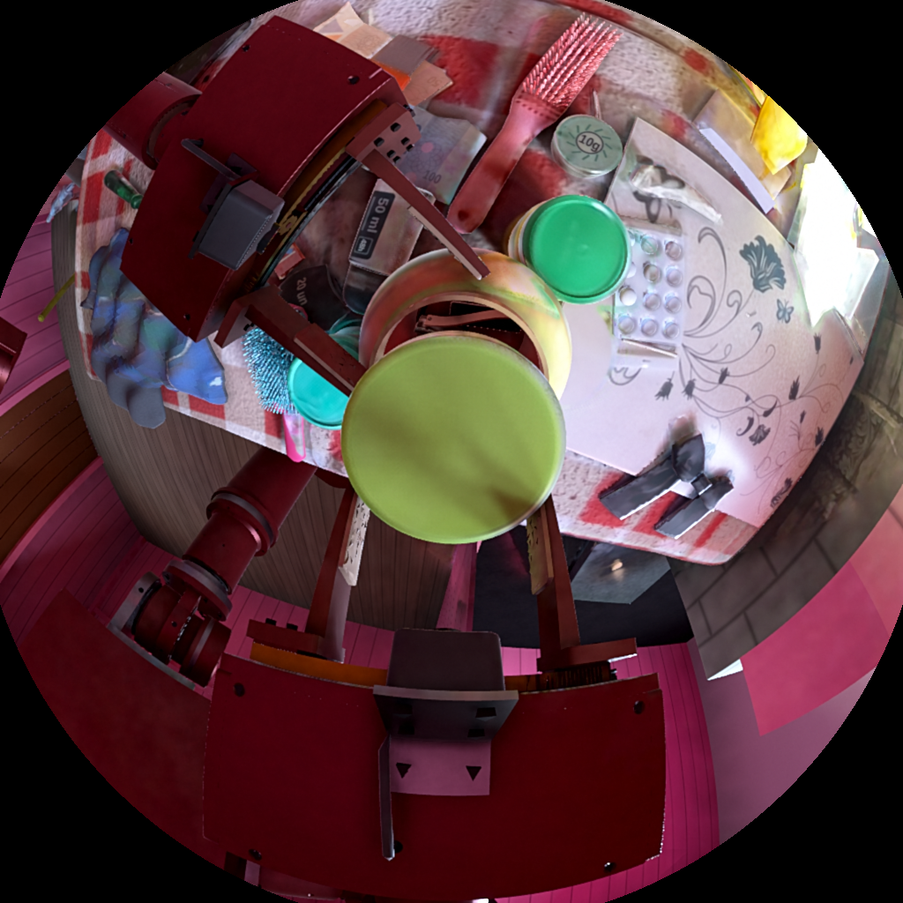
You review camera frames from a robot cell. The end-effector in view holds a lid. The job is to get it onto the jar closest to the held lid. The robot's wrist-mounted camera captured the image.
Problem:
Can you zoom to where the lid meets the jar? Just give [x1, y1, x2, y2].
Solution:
[220, 220, 570, 570]
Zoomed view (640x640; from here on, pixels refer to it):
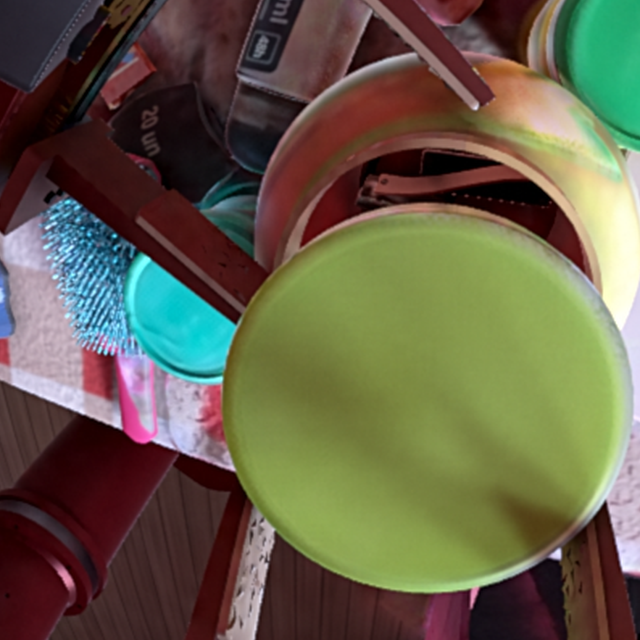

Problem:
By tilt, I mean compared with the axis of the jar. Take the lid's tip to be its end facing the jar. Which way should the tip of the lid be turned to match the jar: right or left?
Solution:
Right

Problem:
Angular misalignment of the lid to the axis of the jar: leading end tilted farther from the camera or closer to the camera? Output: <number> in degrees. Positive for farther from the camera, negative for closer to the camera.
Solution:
10

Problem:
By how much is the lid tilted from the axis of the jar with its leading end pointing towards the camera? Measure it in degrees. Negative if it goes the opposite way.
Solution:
-10

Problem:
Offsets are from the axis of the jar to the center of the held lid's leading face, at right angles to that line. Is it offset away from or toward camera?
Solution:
Away
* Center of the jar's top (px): (434, 307)
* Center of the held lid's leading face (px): (427, 398)
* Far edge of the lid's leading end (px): (399, 552)
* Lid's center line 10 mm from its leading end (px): (427, 417)
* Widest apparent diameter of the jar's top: 333 px
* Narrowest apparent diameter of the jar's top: 305 px
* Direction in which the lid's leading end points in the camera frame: [0.01, -0.41, 0.91]
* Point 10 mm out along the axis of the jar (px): (430, 325)

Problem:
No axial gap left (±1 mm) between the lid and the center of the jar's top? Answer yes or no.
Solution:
No
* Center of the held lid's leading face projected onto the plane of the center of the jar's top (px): (433, 363)
